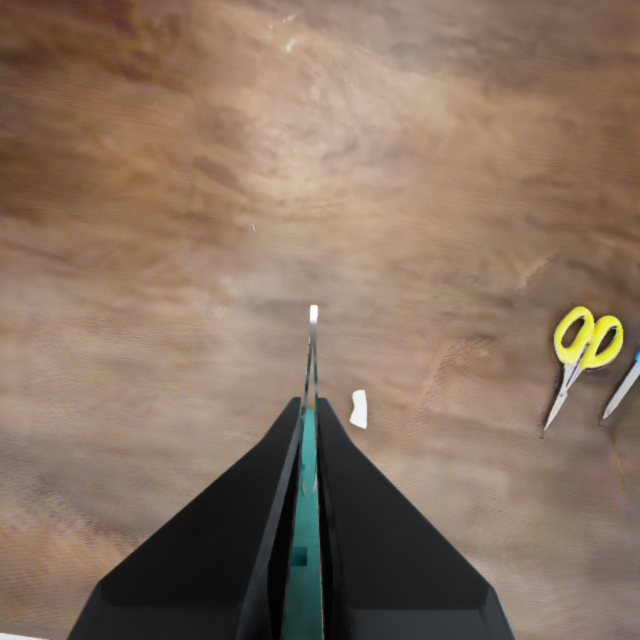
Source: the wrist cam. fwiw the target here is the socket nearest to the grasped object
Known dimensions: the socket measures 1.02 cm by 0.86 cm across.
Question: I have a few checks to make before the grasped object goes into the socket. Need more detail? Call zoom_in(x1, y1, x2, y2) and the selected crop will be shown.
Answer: zoom_in(200, 410, 430, 640)
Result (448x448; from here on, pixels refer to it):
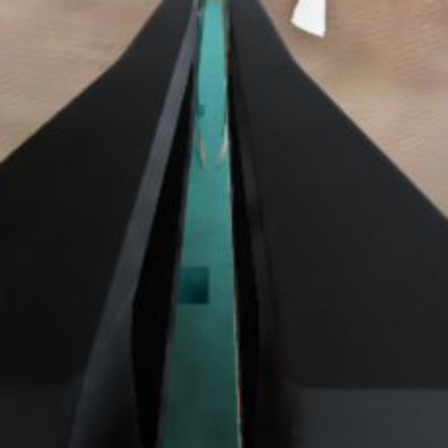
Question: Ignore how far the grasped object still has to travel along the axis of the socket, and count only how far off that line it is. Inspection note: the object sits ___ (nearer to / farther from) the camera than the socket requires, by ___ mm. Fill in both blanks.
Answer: Farther from, 1.8 mm
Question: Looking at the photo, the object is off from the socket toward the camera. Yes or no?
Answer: No
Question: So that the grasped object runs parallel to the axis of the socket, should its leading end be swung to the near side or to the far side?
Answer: Near side
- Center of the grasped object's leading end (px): [209, 163]
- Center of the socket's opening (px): [185, 284]
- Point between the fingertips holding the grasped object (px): [213, 1]
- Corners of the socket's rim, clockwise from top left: [163, 266], [209, 266], [209, 304], [160, 304]
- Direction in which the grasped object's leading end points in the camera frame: [-0.04, 0.91, 0.41]
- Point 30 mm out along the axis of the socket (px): [189, 165]
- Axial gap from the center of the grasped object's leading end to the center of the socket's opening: 29.2 mm
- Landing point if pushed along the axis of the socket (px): [204, 276]
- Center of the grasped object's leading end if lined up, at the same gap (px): [189, 169]
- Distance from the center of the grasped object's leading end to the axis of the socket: 4.5 mm
